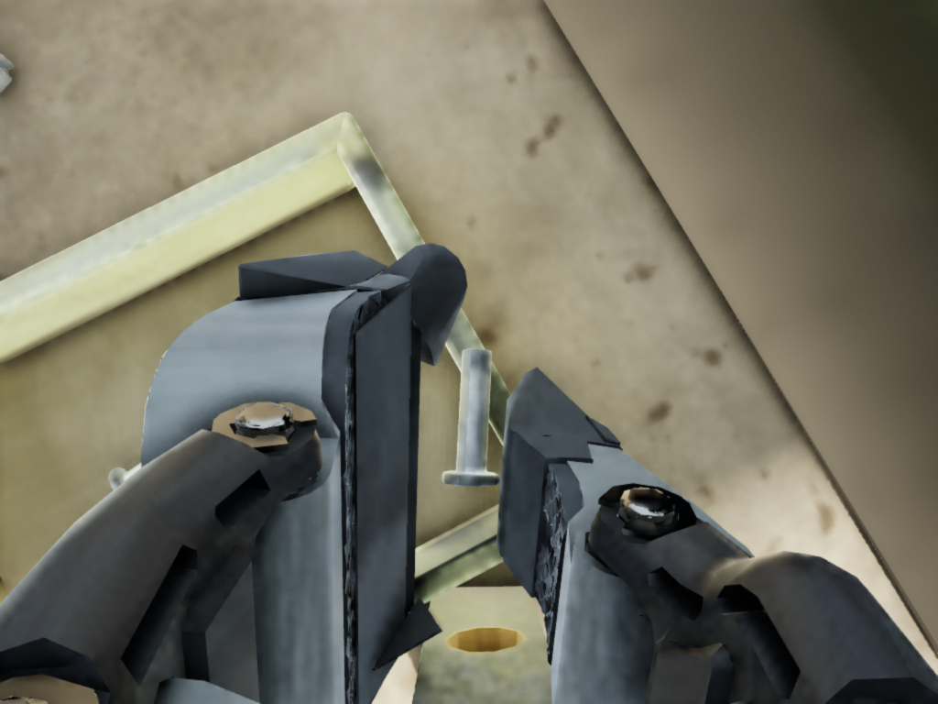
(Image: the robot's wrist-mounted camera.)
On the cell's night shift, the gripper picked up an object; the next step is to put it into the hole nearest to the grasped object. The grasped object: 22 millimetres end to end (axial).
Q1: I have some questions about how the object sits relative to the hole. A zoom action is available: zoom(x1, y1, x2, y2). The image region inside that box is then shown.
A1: zoom(160, 210, 650, 700)
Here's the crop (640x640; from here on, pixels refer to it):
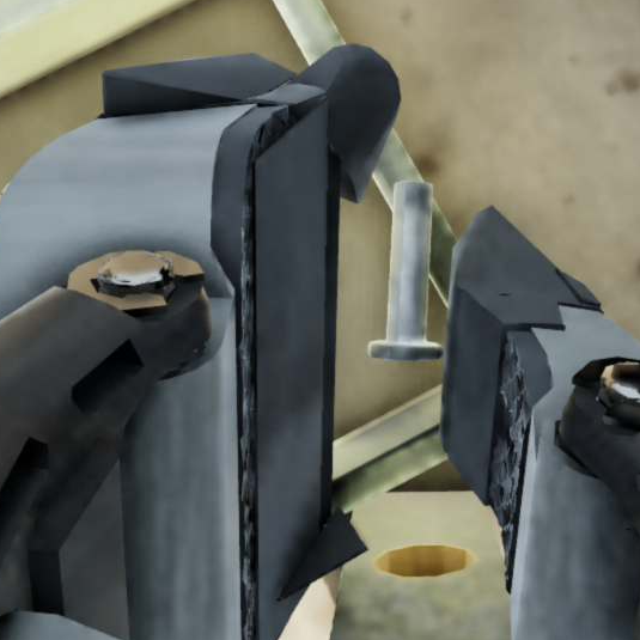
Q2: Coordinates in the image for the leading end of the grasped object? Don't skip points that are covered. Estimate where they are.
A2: (405, 357)
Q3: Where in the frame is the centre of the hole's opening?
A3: (424, 560)
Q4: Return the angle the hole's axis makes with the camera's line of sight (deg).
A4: 72°
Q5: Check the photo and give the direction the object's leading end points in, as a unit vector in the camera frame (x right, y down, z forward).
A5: [-0.05, 1.00, -0.07]
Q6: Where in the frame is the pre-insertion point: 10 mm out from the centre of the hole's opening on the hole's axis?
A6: (423, 479)
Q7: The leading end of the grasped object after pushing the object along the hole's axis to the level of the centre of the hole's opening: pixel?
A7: (408, 562)
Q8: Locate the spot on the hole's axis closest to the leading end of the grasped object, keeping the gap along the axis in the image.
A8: (421, 356)
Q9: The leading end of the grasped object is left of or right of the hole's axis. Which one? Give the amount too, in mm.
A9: left, 2.0 mm
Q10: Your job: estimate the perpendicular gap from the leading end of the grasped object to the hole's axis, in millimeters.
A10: 2.2 mm
